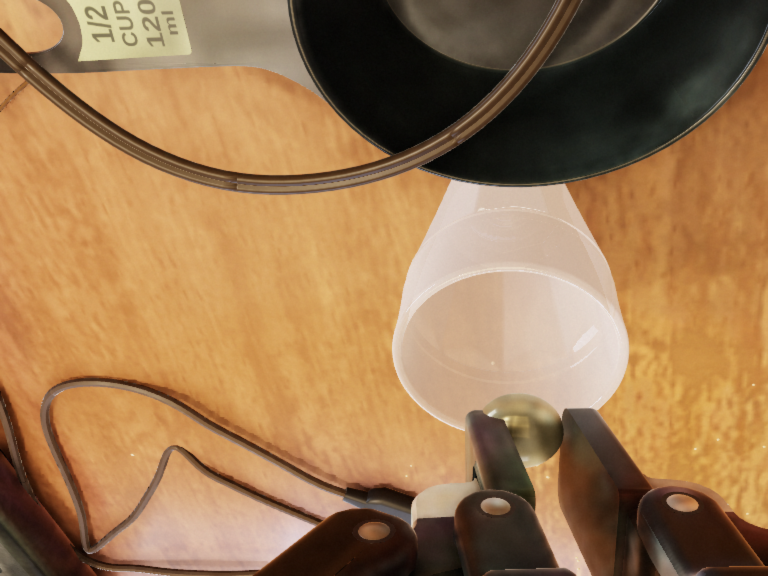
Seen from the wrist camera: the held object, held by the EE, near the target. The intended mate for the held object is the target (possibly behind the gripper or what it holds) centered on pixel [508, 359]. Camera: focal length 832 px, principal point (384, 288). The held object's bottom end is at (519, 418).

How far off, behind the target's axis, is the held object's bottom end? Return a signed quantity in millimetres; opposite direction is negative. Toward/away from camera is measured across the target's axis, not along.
1
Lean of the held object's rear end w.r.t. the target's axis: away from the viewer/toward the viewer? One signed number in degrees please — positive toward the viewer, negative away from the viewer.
3
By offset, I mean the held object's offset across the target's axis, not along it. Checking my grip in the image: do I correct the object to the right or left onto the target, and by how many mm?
Left, 2 mm
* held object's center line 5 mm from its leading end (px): (519, 436)
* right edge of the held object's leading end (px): (560, 419)
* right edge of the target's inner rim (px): (620, 358)
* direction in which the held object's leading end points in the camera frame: [0.13, -0.57, 0.81]
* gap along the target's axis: 17 mm
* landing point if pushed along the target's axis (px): (517, 361)
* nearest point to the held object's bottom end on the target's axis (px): (509, 416)
